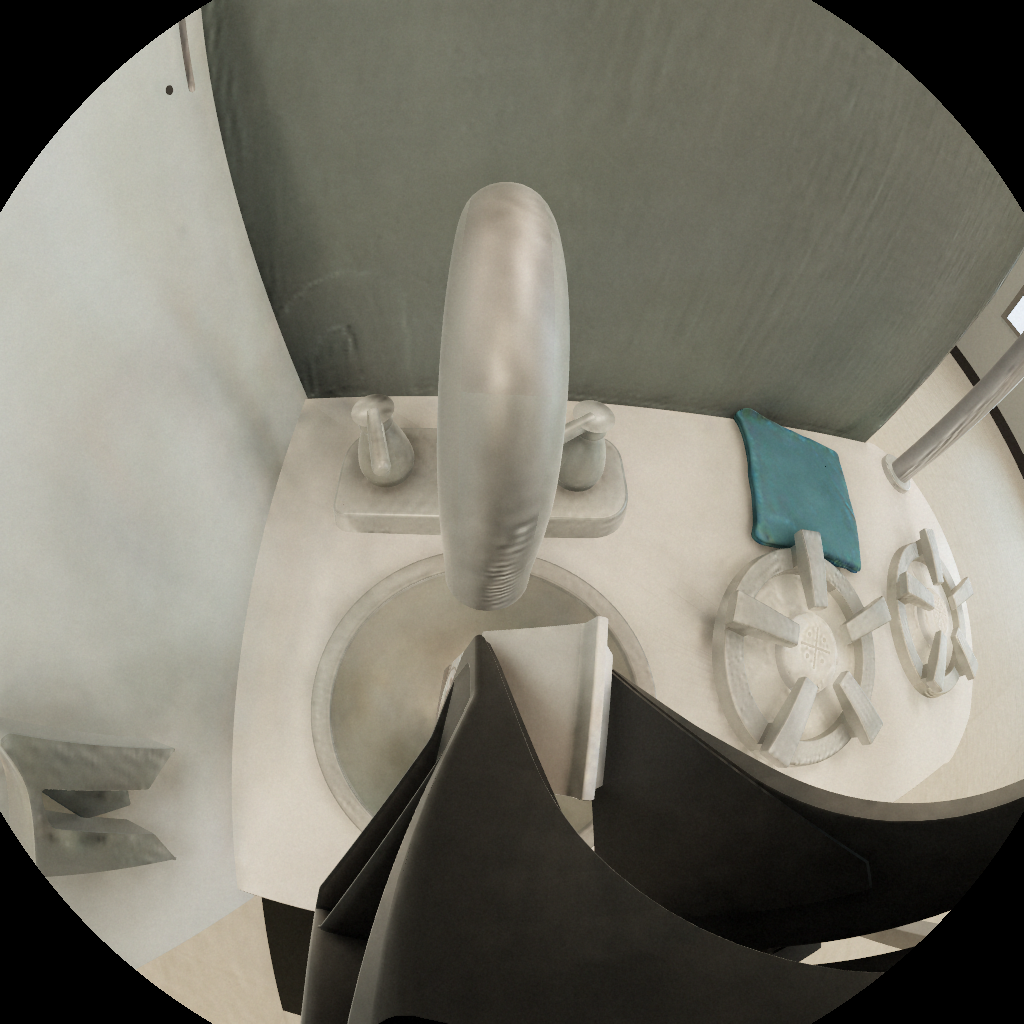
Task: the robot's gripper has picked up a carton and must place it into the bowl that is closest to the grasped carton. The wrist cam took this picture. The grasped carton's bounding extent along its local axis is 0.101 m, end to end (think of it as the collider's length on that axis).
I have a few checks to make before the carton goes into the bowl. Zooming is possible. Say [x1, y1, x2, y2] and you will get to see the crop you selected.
[280, 440, 780, 940]
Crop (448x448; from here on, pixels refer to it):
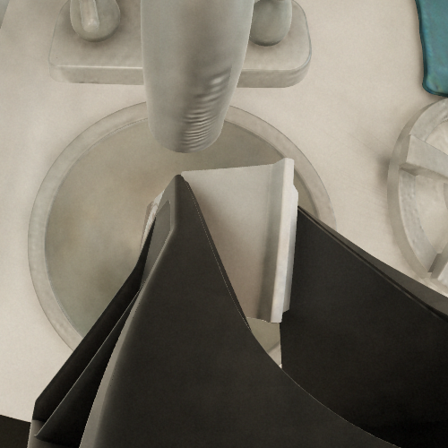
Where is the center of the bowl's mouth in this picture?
(184,247)
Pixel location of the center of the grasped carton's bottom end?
(180,249)
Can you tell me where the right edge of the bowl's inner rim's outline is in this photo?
(322,242)
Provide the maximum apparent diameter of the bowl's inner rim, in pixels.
277 px
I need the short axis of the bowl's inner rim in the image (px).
264 px
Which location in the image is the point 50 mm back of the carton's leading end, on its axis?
(213,246)
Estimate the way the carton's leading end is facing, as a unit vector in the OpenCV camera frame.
[-0.29, 0.48, 0.83]
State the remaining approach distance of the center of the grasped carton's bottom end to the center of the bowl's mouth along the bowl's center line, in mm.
Can't tell exactly from nearly end-on: probably 3 to 22 mm. A side view would settle it.
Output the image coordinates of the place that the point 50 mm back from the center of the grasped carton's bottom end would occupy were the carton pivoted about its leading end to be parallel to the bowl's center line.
(182,251)
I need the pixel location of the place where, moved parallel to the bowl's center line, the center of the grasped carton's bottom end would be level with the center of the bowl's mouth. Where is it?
(180,248)
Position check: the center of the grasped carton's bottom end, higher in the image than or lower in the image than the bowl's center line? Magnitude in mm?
lower, 1 mm
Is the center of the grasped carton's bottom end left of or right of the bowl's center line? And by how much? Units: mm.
left, 2 mm
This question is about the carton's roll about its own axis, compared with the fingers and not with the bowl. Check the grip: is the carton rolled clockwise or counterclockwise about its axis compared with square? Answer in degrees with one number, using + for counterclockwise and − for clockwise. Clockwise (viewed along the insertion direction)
3.4
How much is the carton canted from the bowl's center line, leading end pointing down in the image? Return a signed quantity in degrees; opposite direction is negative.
1.9
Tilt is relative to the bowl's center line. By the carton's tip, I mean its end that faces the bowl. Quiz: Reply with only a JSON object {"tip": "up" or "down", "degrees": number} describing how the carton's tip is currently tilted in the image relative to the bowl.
{"tip": "down", "degrees": 1.9}
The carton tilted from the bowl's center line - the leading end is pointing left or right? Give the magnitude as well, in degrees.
left, 12.0°
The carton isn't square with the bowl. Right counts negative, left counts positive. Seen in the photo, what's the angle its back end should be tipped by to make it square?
12.0°
